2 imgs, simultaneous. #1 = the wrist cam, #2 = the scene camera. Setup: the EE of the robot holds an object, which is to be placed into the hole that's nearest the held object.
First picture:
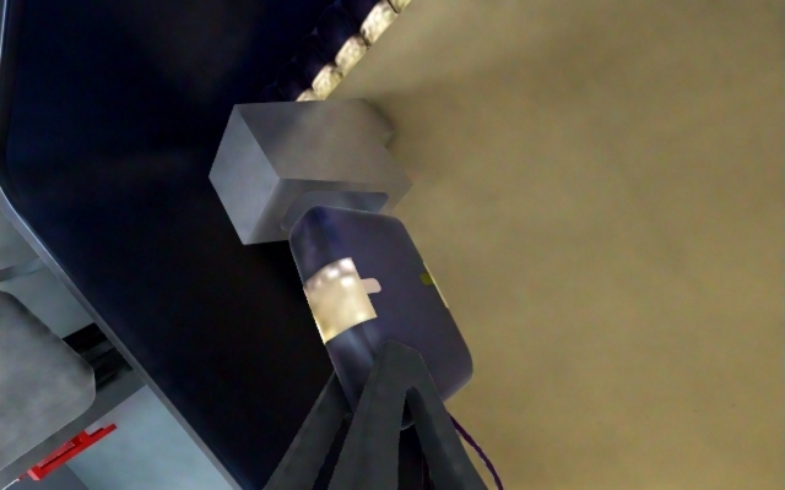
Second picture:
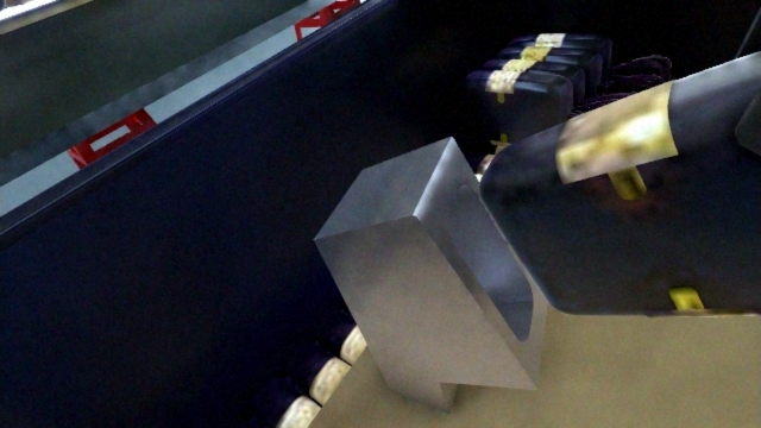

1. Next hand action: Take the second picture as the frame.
Tilt the object's rear end 8 deg further from the camera, pivoting on its leading end. Twist it 5 deg anticlockwise, as seen from its rear end. Move the object 8.4 mm toward the bottom of the picture. Then slide it straight in.
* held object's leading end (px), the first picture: (345, 218)
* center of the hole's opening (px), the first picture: (340, 210)
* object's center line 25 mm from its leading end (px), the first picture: (366, 264)
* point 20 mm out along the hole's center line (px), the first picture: (360, 241)
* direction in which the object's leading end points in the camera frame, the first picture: [-0.41, -0.84, 0.35]
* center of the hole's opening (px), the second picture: (496, 266)
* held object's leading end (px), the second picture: (518, 237)
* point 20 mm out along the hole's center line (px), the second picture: (556, 258)
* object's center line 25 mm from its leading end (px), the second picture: (597, 223)
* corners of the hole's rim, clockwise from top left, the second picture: (464, 174), (535, 293), (526, 352), (442, 228)
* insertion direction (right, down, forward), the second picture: [-0.75, 0.20, 0.63]
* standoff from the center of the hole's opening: 9.5 mm
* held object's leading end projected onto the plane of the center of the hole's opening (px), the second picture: (491, 242)
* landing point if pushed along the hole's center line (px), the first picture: (335, 203)
